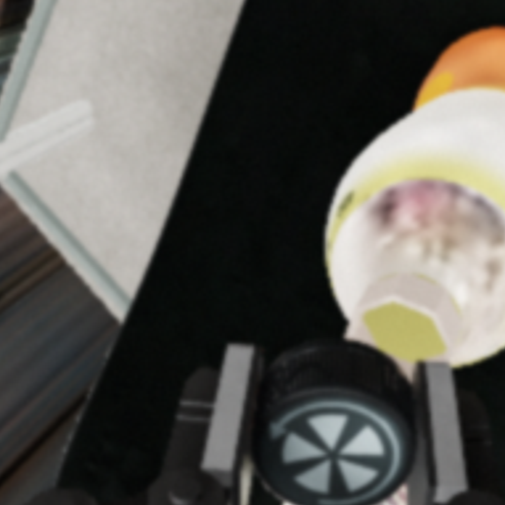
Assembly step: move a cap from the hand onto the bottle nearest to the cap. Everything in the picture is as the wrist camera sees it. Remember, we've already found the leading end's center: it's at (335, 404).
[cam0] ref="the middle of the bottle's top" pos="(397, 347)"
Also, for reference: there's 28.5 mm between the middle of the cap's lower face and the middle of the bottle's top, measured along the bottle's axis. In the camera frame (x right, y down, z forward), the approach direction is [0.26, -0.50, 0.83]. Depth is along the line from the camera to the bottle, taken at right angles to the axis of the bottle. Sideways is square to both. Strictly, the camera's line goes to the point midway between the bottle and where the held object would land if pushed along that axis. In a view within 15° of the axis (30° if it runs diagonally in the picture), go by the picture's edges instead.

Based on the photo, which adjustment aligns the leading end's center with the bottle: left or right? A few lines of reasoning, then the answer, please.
Leading end at (335, 404), bottle at (397, 347)
Gap along the axis ≈ 28.5 mm
Pushed straight on, it lands at (372, 337)
Its miss has a component of 26.8 px left
Scale that way ≈ 4.43 px/mm
Offset = 26.8 / 4.43 = 6.0 mm
Answer: Right

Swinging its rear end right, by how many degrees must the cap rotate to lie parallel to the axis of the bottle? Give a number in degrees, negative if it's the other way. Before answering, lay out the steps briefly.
Leading end at (335, 404)
10 mm back along its center line: (334, 434)
If it were straight, that would be at (320, 432)
The difference has a component of 13.4 px right
At about 5.22 px/mm, that's 13.4 / 5.22 = 2.6 mm
Its rear end leans asin(2.6 / 10) = 15° that way, so its leading end points left
Answer: -15

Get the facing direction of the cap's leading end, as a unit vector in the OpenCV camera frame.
[-0.01, -0.55, 0.84]
